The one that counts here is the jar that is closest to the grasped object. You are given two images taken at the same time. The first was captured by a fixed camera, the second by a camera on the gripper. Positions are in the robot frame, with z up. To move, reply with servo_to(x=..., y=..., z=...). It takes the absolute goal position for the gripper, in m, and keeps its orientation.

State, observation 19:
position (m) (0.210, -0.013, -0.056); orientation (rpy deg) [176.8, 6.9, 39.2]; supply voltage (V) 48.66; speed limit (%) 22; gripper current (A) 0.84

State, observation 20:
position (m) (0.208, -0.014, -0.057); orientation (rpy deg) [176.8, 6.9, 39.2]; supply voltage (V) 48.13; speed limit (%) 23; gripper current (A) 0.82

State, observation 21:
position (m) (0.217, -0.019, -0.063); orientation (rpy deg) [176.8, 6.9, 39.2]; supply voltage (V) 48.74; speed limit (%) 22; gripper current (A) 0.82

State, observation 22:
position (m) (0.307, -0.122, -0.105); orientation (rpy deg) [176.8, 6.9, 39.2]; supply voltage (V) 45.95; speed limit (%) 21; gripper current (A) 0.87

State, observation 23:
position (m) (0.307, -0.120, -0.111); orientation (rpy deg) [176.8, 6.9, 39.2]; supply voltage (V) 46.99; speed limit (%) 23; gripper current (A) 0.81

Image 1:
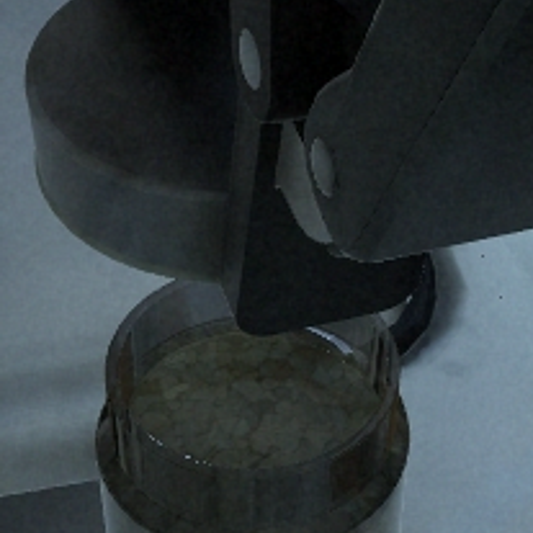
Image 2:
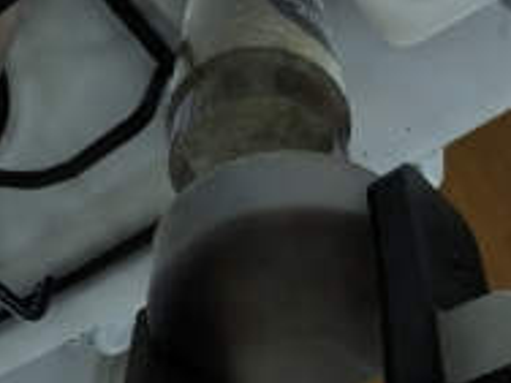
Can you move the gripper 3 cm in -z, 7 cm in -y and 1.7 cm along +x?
servo_to(x=0.324, y=-0.190, z=-0.141)

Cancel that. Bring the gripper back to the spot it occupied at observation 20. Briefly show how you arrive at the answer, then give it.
Now at (0.307, -0.120, -0.111)
Move by (-0.099, 0.106, 0.054)
x: 0.307 - 0.099 = 0.208
y: -0.120 + 0.106 = -0.014
z: -0.111 + 0.054 = -0.057
Final answer: servo_to(x=0.208, y=-0.014, z=-0.057)

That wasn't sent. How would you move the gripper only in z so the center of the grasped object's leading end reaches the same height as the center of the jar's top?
servo_to(x=0.307, y=-0.120, z=-0.144)
